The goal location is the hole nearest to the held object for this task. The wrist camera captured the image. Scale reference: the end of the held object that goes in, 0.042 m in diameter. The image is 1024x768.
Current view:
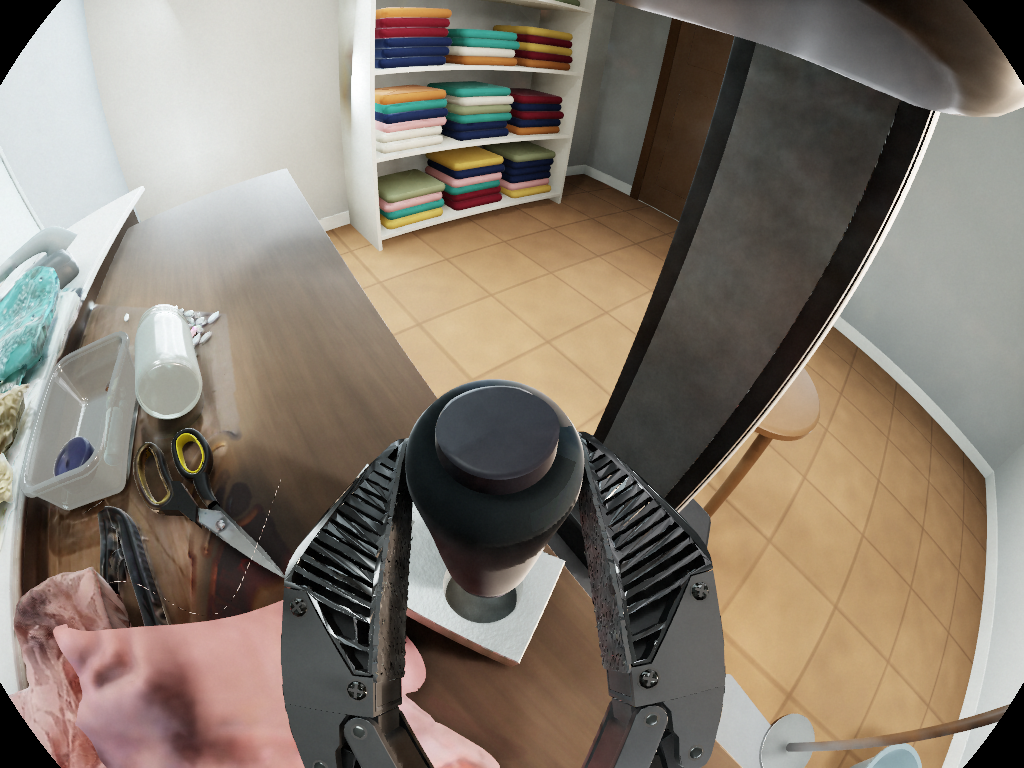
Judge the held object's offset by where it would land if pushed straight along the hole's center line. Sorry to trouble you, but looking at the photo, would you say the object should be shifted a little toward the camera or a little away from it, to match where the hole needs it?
toward
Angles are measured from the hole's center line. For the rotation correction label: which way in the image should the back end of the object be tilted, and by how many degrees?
Right, 2°
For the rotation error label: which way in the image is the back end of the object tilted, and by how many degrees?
Left, 2°
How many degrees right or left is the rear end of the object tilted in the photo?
2° left.
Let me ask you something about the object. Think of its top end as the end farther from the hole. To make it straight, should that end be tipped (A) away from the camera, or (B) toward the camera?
A
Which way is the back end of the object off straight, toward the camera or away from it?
Toward the camera, by 3°.
